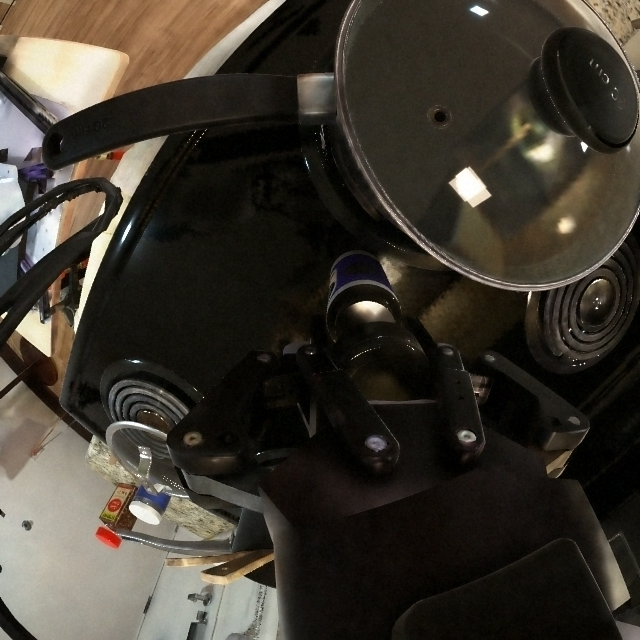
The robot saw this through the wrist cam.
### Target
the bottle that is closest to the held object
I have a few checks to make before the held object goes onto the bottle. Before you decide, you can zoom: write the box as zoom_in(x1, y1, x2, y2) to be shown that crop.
zoom_in(280, 240, 450, 410)
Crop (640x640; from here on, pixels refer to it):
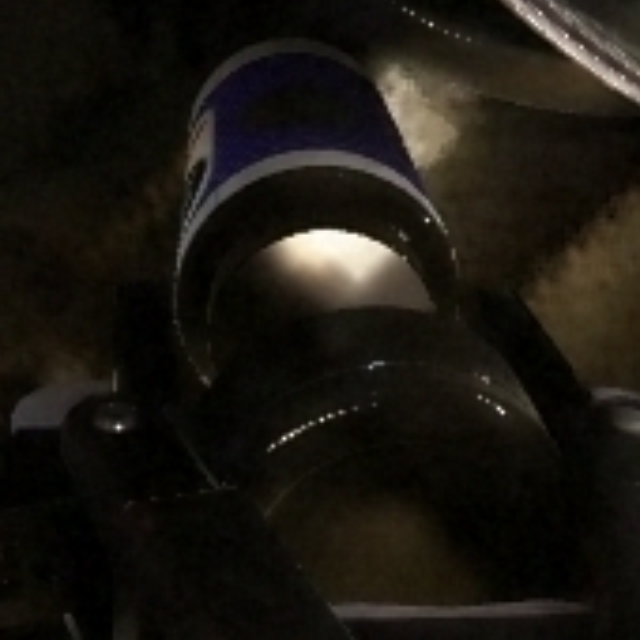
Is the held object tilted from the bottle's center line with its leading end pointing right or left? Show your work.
Leading end at (356, 465)
10 mm back along its center line: (371, 515)
If it were straight, that would be at (363, 513)
The difference has a component of 8.1 px right
At about 8.78 px/mm, that's 8.1 / 8.78 = 0.9 mm
Its tail end leans asin(0.9 / 10) = 5° that way, so its leading end points left
Final answer: Left
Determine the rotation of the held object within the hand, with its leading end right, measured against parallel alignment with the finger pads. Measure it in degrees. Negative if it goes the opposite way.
-1
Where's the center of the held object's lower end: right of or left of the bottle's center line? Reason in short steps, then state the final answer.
Leading end at (356, 465), bottle at (323, 338)
Gap along the axis ≈ 34.0 mm
Pushed straight on, it lands at (335, 338)
Its miss has a component of 11.0 px right
Scale that way ≈ 6.85 px/mm
Offset = 11.0 / 6.85 = 1.6 mm
Final answer: Right
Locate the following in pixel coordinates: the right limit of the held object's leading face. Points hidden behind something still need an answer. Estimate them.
(529, 426)
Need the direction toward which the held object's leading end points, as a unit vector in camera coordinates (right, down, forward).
[-0.04, -0.45, 0.89]
